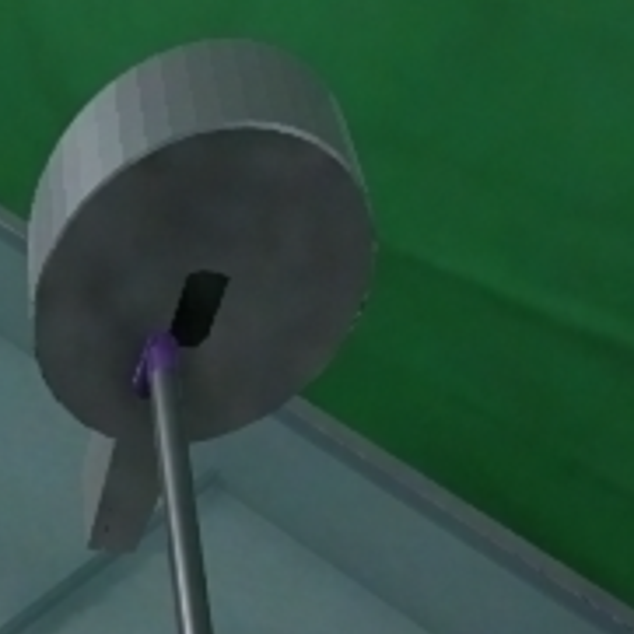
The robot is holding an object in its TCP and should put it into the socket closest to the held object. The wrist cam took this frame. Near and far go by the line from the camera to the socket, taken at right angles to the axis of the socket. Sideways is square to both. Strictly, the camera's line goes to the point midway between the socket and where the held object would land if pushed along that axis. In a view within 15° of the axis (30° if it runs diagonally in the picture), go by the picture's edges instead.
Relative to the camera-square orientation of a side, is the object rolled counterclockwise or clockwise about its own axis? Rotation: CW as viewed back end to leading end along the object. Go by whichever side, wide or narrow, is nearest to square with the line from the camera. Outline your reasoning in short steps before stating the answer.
Across its leading end, its midline runs from [140, 356] to [165, 359]
Square to the camera, that would run from [139, 361] to [166, 354]
So it's rolled about 26° clockwise
Final answer: Clockwise
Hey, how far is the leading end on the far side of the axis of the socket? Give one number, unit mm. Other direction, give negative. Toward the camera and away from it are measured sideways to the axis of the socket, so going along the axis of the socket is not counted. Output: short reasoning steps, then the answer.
Leading end at [153, 358], socket at [196, 310]
Gap along the axis ≈ 6.3 mm
Pushed straight in, it lands at [150, 337]
Its miss has a component of 11.4 px farther from the camera
Scale that way ≈ 4.7 px/mm
Offset = 11.4 / 4.7 = 2.4 mm
Final answer: +2.4
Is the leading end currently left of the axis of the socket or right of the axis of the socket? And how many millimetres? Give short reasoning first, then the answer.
Leading end at [153, 358], socket at [196, 310]
Gap along the axis ≈ 6.3 mm
Pushed straight in, it lands at [150, 337]
Its miss has a component of 50.1 px left
Scale that way ≈ 5.59 px/mm
Offset = 50.1 / 5.59 = 9.0 mm
Final answer: Left, 9.0 mm
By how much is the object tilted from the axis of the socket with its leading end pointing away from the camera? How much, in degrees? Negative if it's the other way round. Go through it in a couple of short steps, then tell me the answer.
If it were straight, the object would be seen about 37° from end-on
It's seen about 37° from end-on
Its back end leans 37 - 37 = 0°
Final answer: 0
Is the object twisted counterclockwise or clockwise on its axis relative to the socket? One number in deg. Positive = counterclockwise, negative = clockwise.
-3
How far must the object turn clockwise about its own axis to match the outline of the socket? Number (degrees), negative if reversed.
-3
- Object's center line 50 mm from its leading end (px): [175, 552]
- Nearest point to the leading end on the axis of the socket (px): [200, 331]
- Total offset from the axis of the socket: 9.3 mm
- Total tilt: 0°
